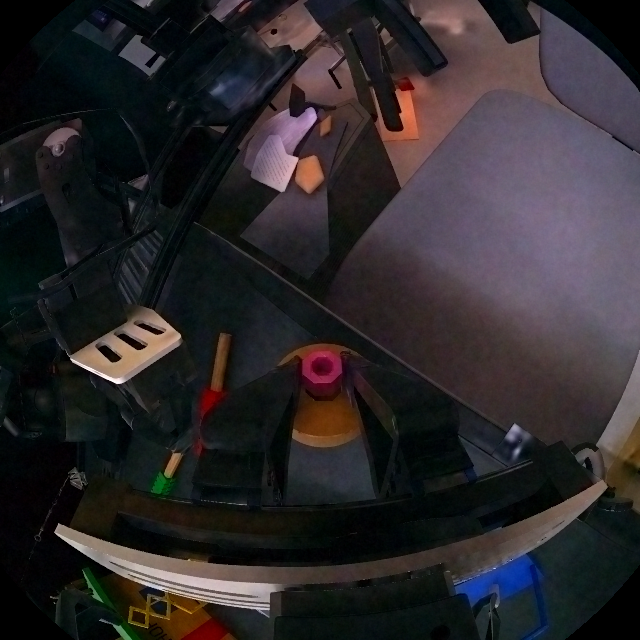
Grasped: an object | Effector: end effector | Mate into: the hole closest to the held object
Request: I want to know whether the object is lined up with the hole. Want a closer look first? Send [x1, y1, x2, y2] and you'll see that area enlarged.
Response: [270, 340, 370, 440]
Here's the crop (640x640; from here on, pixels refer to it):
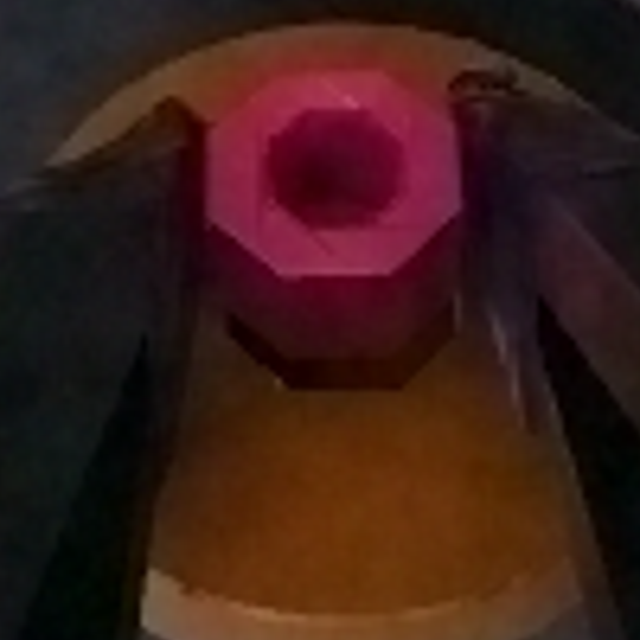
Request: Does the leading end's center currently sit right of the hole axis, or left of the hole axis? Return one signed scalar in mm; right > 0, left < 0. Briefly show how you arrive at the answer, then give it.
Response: Leading end at [336, 257], hole at [343, 290]
Gap along the axis ≈ 8.2 mm
Pushed straight in, it lands at [338, 307]
Its miss has a component of 5.4 px left
Scale that way ≈ 11.28 px/mm
Offset = 5.4 / 11.28 = 0.5 mm
Final answer: -0.5
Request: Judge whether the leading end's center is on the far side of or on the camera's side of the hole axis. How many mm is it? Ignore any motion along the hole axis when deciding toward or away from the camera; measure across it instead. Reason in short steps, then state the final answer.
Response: Leading end at [336, 257], hole at [343, 290]
Gap along the axis ≈ 8.2 mm
Pushed straight in, it lands at [338, 307]
Its miss has a component of 17.1 px towards the camera
Scale that way ≈ 9.53 px/mm
Offset = 17.1 / 9.53 = 1.8 mm
Final answer: 1.8 mm to the camera's side
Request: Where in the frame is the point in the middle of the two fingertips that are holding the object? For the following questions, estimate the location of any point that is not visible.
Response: [329, 129]
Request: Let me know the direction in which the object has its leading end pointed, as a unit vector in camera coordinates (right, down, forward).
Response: [0.02, 0.71, 0.70]
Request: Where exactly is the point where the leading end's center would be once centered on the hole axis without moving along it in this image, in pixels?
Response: [341, 239]
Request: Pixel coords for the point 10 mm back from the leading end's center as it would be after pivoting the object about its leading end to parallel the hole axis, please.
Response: [334, 190]
